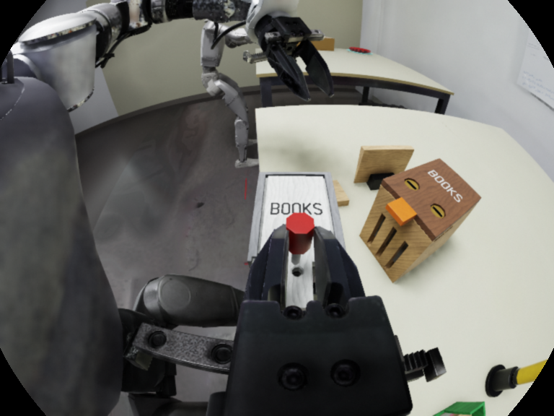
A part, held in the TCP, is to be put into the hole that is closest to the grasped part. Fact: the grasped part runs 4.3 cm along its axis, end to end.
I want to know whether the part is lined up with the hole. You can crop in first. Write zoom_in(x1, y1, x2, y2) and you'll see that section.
zoom_in(240, 210, 340, 310)
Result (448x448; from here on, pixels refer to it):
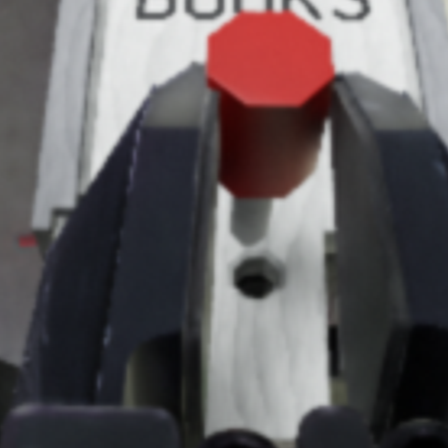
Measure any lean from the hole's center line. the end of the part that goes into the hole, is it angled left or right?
left
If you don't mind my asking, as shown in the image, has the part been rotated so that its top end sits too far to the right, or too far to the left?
Its top end sits 2° too far to the right.
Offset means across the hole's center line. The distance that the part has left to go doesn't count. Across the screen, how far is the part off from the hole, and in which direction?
1.9 mm to the left
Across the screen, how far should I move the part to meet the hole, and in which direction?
1.9 mm to the right
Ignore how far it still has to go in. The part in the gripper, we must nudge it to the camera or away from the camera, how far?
To the camera, 2.5 mm.
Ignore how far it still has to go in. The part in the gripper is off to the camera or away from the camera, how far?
Away from the camera, 2.5 mm.
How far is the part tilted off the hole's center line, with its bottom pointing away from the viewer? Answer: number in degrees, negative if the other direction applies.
-4
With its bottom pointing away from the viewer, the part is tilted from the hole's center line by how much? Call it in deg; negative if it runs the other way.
-4
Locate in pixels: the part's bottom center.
(247, 239)
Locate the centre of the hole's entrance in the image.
(256, 275)
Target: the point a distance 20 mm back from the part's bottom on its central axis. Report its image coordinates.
(257, 166)
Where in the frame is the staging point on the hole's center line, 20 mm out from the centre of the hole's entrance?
(262, 217)
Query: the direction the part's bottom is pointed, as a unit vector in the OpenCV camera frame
[0.00, 0.71, 0.71]
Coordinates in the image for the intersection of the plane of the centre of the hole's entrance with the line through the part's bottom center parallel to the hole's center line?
(246, 260)
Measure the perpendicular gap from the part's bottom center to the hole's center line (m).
0.0031
